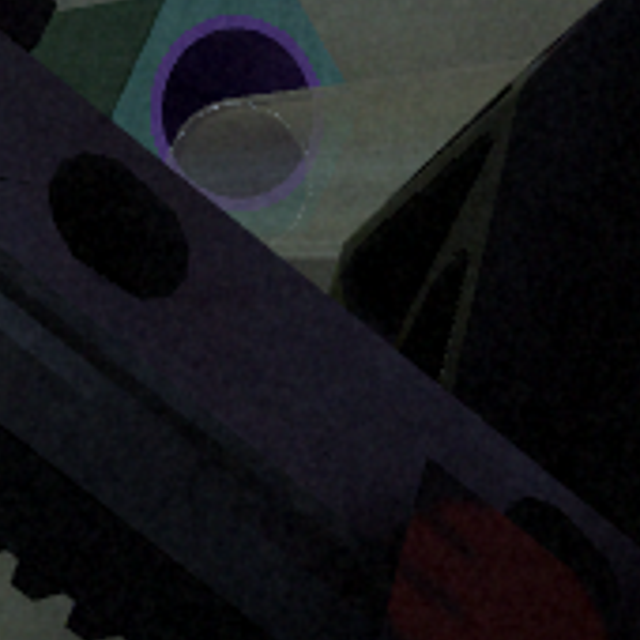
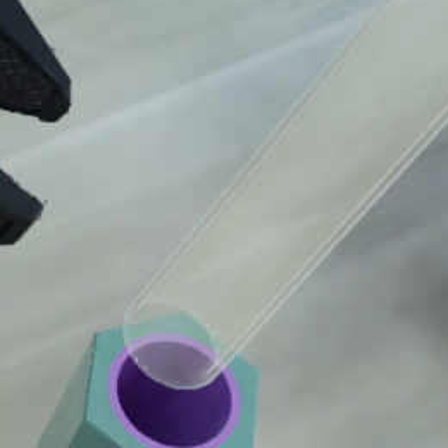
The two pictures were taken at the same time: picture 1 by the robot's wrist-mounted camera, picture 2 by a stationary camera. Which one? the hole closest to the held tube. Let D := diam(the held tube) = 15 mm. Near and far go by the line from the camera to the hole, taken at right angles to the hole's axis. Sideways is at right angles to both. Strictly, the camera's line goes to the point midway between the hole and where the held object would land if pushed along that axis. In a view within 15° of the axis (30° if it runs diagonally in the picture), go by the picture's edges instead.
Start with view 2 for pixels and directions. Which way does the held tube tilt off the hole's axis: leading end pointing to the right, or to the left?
Left

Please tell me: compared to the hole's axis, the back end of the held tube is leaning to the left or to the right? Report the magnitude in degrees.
Right, 6°

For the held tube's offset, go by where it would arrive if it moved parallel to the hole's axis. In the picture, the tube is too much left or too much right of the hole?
Too much left

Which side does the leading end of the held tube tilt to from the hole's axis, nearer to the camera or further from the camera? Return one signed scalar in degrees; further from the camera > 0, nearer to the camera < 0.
-9

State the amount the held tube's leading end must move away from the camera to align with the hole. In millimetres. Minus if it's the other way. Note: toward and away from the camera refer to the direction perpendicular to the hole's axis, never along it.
-5

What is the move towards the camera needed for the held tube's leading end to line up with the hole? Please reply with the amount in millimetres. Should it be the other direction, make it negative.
5
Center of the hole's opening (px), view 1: (238, 112)
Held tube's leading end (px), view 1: (240, 178)
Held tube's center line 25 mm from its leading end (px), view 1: (322, 172)
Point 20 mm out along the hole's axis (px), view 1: (339, 101)
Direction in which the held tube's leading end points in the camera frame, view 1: [-0.28, 0.15, 0.95]
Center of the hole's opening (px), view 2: (175, 393)
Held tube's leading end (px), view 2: (171, 343)
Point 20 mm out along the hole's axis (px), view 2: (222, 319)
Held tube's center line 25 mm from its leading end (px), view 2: (261, 238)
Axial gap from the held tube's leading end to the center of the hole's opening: 3 mm
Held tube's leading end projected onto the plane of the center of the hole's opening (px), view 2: (166, 352)
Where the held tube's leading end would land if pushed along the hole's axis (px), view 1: (228, 179)
